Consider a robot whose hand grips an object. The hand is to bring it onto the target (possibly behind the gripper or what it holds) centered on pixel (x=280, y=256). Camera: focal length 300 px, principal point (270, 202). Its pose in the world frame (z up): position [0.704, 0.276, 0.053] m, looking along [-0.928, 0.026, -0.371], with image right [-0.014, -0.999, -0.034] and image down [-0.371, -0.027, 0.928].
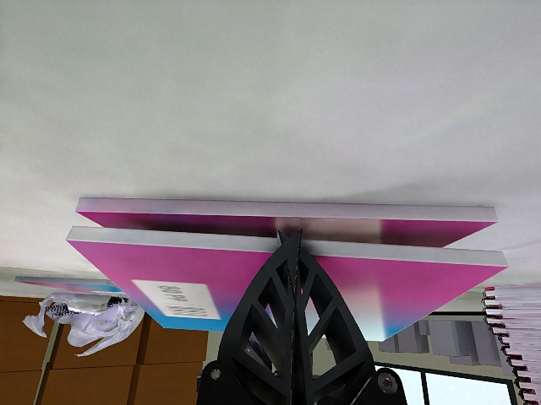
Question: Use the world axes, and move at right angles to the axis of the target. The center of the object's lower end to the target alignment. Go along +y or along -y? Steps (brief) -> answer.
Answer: Move right ≈ 1.1 mm, along [0.01, -1.00, 0.00]
Move to the far side ≈ 7.3 mm, along [-1.00, -0.01, 0.00]
y: 1.1 × -1.0 + 7.3 × -0.01 = -1.2 mm
=> -y
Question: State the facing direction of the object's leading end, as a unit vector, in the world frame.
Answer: [-0.23, -0.02, -0.97]
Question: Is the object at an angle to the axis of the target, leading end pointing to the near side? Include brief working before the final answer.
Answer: If it were straight, the object would be seen about 86° from end-on
It's seen about 72° from end-on
Its rear end leans 86 - 72 = 14° to the near side, so its leading end points to the far side
=> no
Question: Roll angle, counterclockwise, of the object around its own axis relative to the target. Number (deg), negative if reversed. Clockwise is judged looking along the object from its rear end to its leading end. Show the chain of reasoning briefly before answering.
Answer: Across its leading end, its midline runs from (134, 288) to (421, 305)
Matched to the target, that would run from (136, 290) to (424, 303)
So it's rolled about 2° clockwise
=> -2
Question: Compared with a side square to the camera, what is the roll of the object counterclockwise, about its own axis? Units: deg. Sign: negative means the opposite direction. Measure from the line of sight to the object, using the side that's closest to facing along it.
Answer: -2
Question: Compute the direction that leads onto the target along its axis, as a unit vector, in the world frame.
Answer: [0.00, 0.00, -1.00]
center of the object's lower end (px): (277, 296)
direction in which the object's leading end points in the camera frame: [0.05, -0.82, 0.58]
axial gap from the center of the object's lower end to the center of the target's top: 29.2 mm
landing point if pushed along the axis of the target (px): (278, 254)
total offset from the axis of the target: 7.3 mm
